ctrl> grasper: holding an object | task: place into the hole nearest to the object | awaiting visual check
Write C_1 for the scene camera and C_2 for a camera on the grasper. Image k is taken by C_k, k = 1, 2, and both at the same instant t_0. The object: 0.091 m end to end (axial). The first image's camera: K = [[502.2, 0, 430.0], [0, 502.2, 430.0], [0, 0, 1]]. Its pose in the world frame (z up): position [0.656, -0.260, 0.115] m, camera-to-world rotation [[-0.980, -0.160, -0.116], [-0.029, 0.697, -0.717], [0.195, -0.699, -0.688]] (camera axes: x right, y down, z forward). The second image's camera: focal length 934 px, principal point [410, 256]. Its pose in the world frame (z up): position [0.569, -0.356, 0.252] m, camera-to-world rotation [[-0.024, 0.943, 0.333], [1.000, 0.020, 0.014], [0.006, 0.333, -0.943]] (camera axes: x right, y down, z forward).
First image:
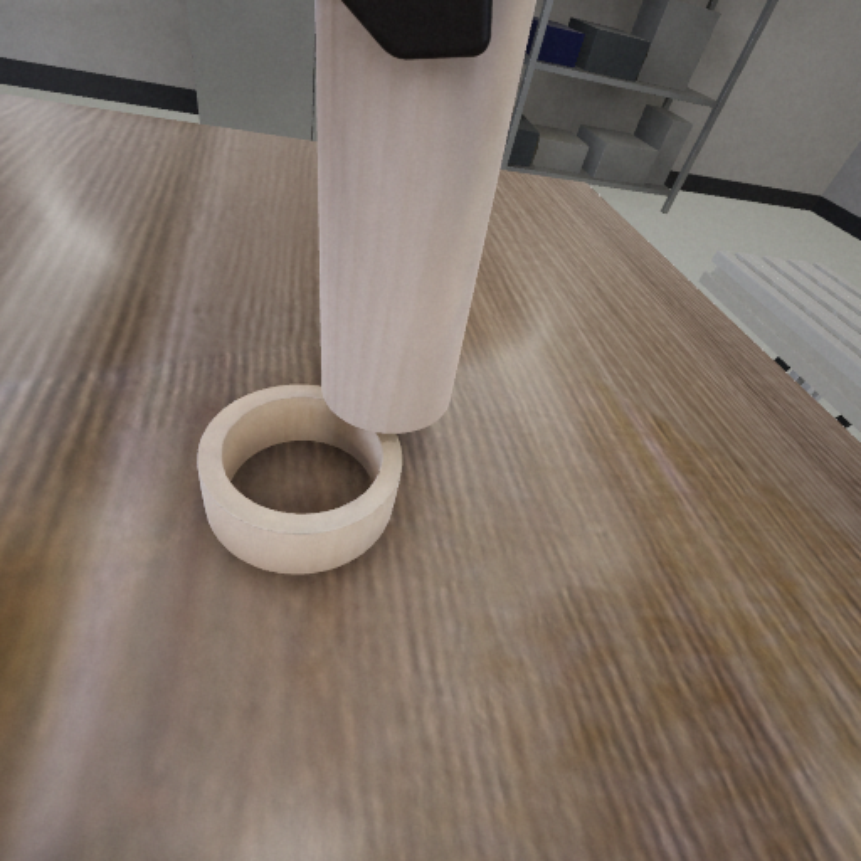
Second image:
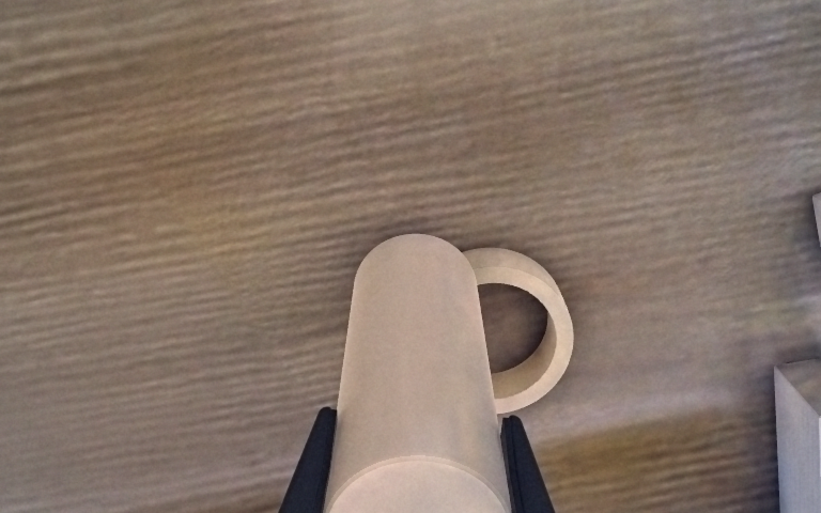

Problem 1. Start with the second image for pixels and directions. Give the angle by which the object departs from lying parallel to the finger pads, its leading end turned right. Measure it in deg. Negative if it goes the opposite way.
0
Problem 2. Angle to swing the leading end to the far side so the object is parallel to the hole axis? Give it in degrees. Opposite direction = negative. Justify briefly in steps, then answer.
If it were straight, the object would be seen about 22° from end-on
It's seen about 25° from end-on
Its rear end leans 25 - 22 = 3° to the far side, so its leading end points to the near side
=> 3
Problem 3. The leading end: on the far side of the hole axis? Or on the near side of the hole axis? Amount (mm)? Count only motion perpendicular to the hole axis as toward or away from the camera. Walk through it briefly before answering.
The second image: leading end at [415, 290], hole at [492, 342]
The first image: leading end at [387, 388], hole at [304, 448]
Let g be the gap along the axis, d the offset away from the second image's camera, and s the offset to the right in the second image
s ≈ -17.4 mm
In the second image it looks -16.2 mm out along the axis: 0.43 g + 0.9 d + 0.08 s = -16.2
In the first image it looks 14.8 mm out along the axis: 0.67 g + 0.02 d - 0.74 s = 14.8
Solving: g = 3.4 mm, d = -18.1 mm
=> 18.1 mm to the near side
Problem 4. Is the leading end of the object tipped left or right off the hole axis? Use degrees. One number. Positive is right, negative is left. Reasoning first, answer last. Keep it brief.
Leading end at [415, 290]
50 mm back along its center line: [416, 398]
If it were straight, that would be at [418, 385]
The difference has a component of 3.3 px left
At about 5.09 px/mm, that's 3.3 / 5.09 = 0.6 mm
Its rear end leans asin(0.6 / 50) = 1° that way, so its leading end points right
=> 1
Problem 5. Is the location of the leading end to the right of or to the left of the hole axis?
left
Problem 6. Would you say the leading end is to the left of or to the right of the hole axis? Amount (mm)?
17.4 mm left
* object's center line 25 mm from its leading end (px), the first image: [396, 293]
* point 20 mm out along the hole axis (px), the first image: [307, 374]
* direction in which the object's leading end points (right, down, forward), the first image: [-0.14, 0.71, 0.69]
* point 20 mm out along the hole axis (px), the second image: [499, 378]
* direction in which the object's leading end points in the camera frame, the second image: [0.00, -0.39, 0.92]
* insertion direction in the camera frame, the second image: [-0.01, -0.33, 0.94]
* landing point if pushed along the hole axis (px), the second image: [415, 286]
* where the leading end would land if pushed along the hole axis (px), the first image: [385, 398]
